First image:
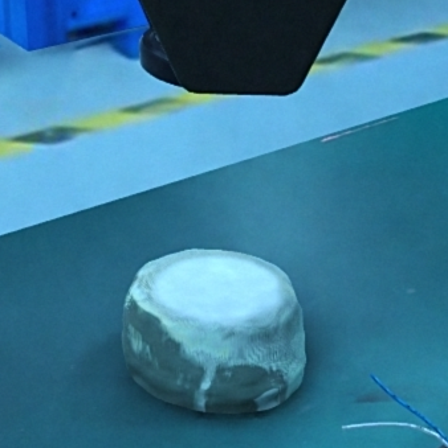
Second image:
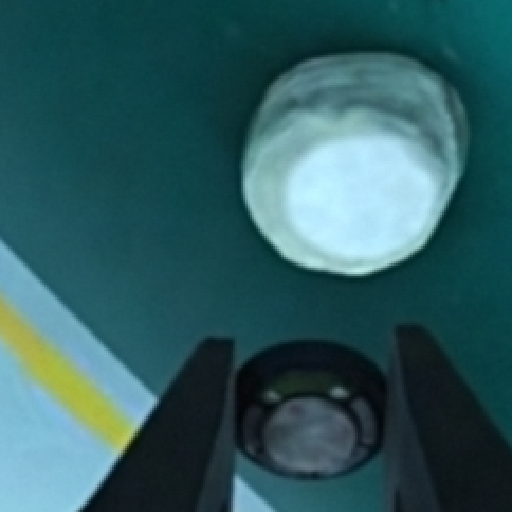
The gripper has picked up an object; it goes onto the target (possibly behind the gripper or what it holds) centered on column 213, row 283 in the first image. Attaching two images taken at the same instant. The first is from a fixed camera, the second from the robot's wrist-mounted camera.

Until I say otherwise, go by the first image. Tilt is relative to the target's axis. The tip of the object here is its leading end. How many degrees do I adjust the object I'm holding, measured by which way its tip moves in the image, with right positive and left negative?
3°
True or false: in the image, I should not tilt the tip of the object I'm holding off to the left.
True
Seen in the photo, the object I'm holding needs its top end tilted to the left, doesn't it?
Yes
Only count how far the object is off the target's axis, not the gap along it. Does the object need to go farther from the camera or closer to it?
Closer to the camera, by 4.6 mm.
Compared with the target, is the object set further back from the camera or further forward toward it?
Further back
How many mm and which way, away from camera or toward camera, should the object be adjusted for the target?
4.6 mm toward the camera.
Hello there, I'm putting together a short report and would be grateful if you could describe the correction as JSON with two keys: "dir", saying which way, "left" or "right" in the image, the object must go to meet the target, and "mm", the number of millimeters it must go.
{"dir": "right", "mm": 1.9}
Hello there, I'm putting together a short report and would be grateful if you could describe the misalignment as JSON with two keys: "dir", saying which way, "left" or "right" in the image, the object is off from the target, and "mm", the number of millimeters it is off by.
{"dir": "left", "mm": 1.9}
